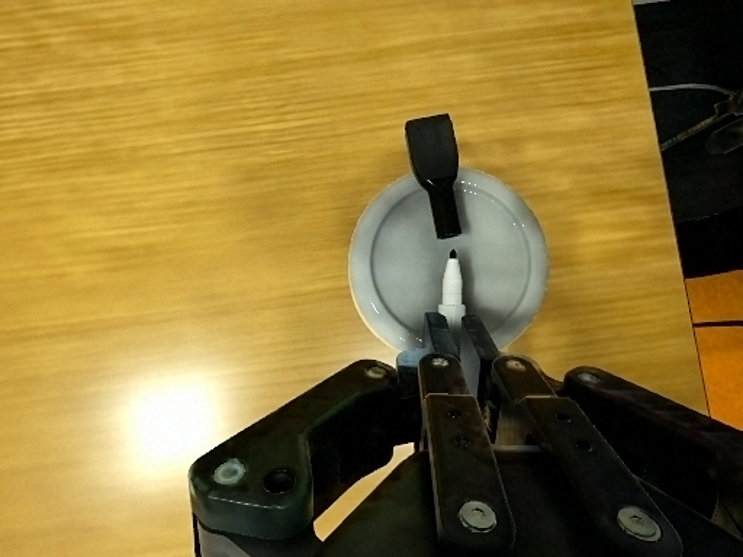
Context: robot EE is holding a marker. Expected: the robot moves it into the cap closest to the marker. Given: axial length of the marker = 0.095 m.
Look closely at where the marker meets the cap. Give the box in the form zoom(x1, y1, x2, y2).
zoom(370, 190, 520, 340)
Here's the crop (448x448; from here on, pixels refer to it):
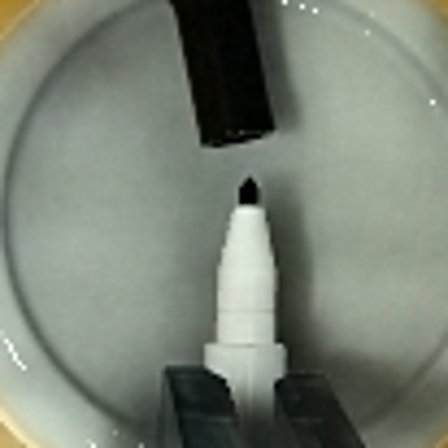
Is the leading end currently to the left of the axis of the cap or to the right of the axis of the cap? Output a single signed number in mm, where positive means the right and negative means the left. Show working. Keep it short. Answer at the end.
Leading end at (249, 175), cap at (238, 139)
Gap along the axis ≈ 5.3 mm
Pushed straight in, it lands at (241, 134)
Its miss has a component of 3.6 px to the right
Scale that way ≈ 8.02 px/mm
Offset = 3.6 / 8.02 = 0.4 mm
Answer: +0.4
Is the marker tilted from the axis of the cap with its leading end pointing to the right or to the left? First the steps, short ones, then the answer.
Leading end at (249, 175)
20 mm back along its center line: (245, 335)
If it were straight, that would be at (281, 332)
The difference has a component of 35.2 px to the left
At about 8.19 px/mm, that's 35.2 / 8.19 = 4.3 mm
Its tail end leans asin(4.3 / 20) = 12° that way, so its leading end points to the right
Answer: right
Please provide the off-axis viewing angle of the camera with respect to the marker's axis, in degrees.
84
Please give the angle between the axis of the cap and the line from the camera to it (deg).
82
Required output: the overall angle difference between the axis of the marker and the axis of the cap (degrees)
12
